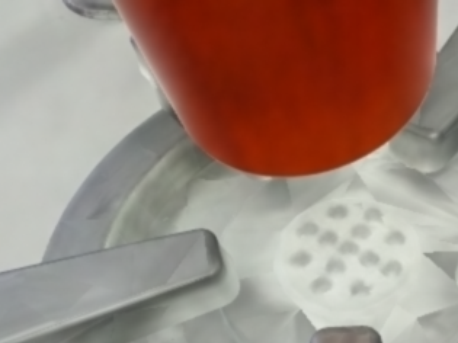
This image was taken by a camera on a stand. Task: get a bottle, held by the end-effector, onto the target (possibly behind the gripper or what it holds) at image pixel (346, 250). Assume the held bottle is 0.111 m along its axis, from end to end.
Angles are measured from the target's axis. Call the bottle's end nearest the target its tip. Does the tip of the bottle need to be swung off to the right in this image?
No.
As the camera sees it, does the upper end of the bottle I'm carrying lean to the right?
No
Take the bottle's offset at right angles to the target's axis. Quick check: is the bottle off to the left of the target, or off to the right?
It's off to the left.
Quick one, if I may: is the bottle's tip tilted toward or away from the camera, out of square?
Away
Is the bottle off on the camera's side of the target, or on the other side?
the other side
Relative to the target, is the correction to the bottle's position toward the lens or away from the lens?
Toward the lens
